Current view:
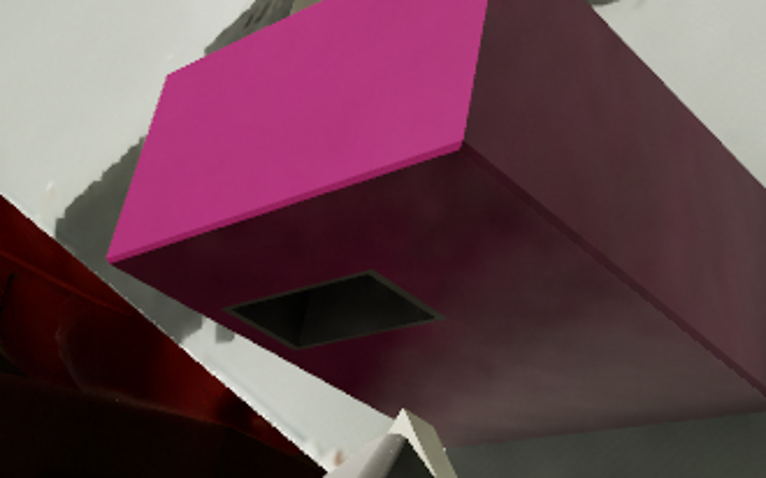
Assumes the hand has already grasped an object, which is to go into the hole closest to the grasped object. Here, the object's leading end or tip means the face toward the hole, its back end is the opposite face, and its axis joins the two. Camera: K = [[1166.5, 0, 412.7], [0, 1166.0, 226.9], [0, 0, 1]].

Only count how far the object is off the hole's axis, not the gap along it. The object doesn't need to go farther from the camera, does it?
Yes, it does.
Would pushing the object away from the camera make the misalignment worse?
No
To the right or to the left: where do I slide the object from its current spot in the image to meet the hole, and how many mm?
To the left, 13.6 mm
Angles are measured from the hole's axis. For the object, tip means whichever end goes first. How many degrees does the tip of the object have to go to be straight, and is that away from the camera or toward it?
6°, away from the camera
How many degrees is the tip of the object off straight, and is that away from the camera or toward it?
6°, toward the camera
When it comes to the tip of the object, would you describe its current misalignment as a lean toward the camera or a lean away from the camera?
Toward
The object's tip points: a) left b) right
a
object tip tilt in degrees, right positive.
-3
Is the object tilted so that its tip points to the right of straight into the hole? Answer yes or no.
no
